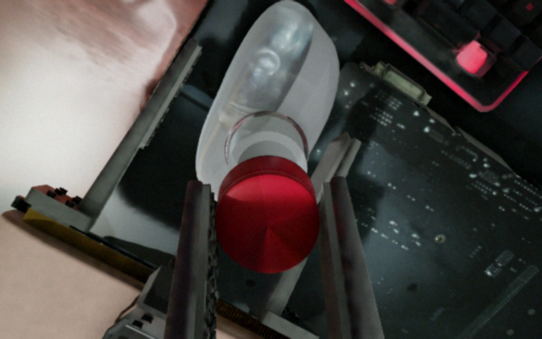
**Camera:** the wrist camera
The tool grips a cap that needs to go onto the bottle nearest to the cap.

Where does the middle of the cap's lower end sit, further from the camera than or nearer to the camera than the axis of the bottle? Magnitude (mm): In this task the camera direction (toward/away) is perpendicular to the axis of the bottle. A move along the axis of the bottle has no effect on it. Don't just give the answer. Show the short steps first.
Leading end at (267,203), bottle at (267,169)
Gap along the axis ≈ 6.8 mm
Pushed straight on, it lands at (266,194)
Its miss has a component of 24.6 px further from the camera
Scale that way ≈ 2.94 px/mm
Offset = 24.6 / 2.94 = 8.4 mm
So: 8.4 mm further
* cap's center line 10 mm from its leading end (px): (267,215)
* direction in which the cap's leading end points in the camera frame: [-0.02, -0.30, 0.95]
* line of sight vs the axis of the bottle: 21°
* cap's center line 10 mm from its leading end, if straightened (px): (267,217)
